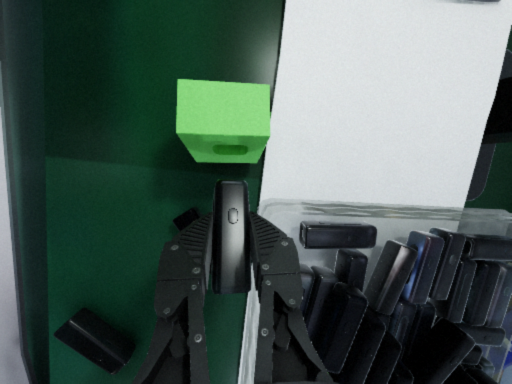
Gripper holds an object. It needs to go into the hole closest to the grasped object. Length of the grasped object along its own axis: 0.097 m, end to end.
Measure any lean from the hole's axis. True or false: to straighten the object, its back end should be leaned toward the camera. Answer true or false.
false
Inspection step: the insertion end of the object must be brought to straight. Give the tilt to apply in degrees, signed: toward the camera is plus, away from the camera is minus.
15.0°
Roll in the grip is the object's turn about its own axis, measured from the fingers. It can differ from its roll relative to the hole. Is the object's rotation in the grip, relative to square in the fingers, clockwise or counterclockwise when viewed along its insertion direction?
Clockwise
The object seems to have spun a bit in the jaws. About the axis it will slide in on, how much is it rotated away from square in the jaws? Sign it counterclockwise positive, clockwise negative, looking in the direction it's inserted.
-7.4°
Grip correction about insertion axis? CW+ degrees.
-7.4°
